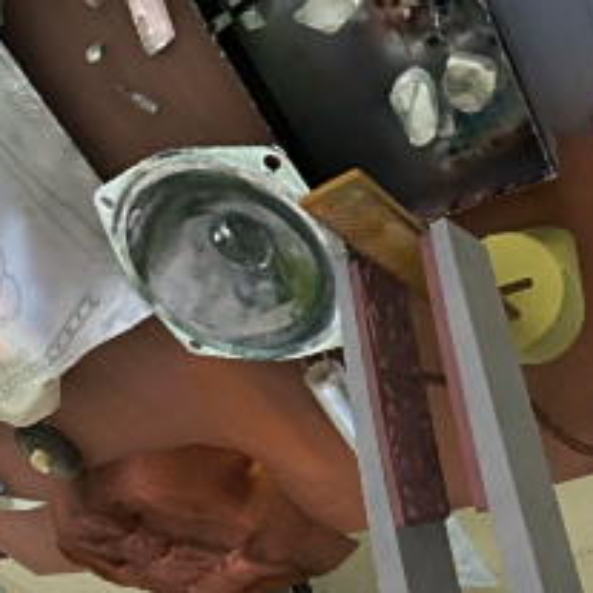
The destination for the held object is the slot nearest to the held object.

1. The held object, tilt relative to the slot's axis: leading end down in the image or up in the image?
Down
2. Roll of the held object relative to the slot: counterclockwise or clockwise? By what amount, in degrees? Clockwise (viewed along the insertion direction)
Counterclockwise, 0.6 degrees
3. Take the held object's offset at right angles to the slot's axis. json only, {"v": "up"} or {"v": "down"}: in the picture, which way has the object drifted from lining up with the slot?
{"v": "down"}
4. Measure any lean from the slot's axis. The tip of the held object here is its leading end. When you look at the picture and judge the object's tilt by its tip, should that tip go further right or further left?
The tip should go further left.
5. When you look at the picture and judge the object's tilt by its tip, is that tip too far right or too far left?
The tip is too far right.
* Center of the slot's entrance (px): [503, 290]
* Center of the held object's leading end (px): [496, 325]
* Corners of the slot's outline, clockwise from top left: [475, 294], [530, 276], [533, 287], [477, 304]
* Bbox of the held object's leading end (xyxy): [471, 312, 523, 336]
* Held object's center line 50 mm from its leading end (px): [393, 243]
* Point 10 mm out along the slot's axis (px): [492, 282]
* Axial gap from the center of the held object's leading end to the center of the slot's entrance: 3.5 mm
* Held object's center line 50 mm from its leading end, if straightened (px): [415, 280]
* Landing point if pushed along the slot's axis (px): [501, 327]
